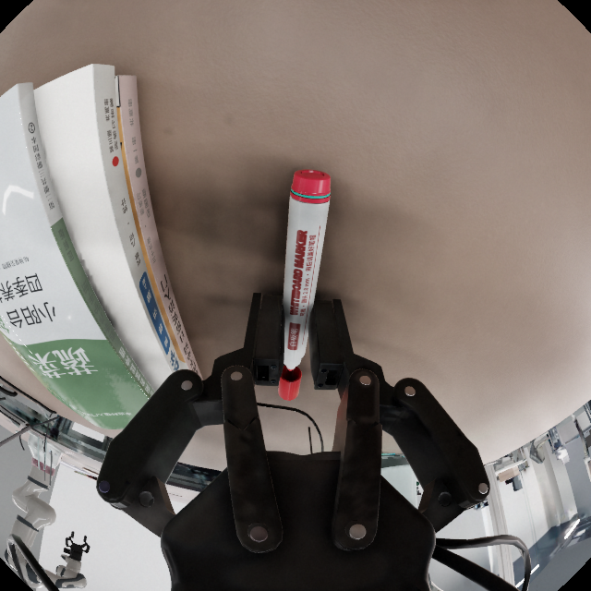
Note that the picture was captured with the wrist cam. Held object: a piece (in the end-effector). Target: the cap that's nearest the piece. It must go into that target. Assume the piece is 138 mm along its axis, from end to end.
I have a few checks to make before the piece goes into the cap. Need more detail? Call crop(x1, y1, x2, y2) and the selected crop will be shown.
crop(240, 320, 340, 420)
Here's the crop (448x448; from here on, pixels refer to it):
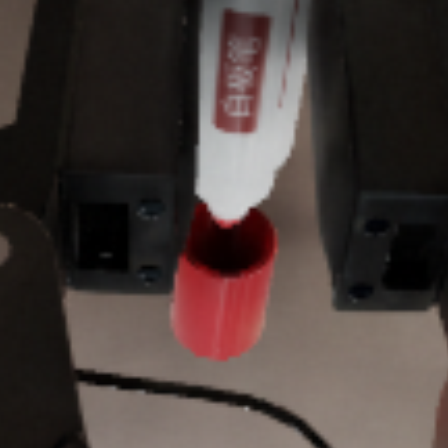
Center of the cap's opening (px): [226, 237]
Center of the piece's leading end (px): [226, 223]
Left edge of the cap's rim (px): [185, 232]
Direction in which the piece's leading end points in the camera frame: [-0.08, 0.74, 0.67]
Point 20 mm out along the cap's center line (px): [235, 167]
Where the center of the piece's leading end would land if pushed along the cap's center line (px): [224, 240]
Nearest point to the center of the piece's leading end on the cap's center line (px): [228, 220]
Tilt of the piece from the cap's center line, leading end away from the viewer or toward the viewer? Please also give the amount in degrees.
Away, 1°
